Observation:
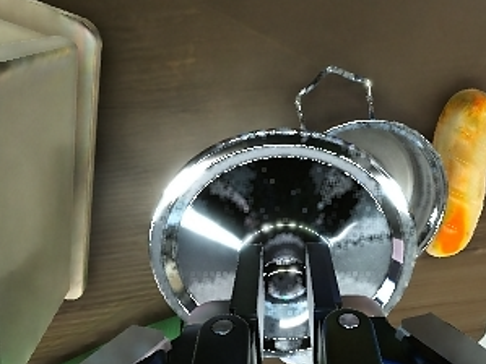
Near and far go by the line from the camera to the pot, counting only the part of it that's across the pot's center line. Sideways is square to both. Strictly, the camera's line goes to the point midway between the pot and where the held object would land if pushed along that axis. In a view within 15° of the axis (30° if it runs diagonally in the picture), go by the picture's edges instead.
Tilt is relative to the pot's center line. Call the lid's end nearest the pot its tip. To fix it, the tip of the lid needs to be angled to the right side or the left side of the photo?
It needs to be angled to the left side.
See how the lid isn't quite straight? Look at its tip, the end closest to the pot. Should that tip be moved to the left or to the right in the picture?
Left
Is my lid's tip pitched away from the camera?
Yes.
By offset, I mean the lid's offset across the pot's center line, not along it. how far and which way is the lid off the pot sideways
38.6 mm left
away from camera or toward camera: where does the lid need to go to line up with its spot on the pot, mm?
away from camera, 30.7 mm
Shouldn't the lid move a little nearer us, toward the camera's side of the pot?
No
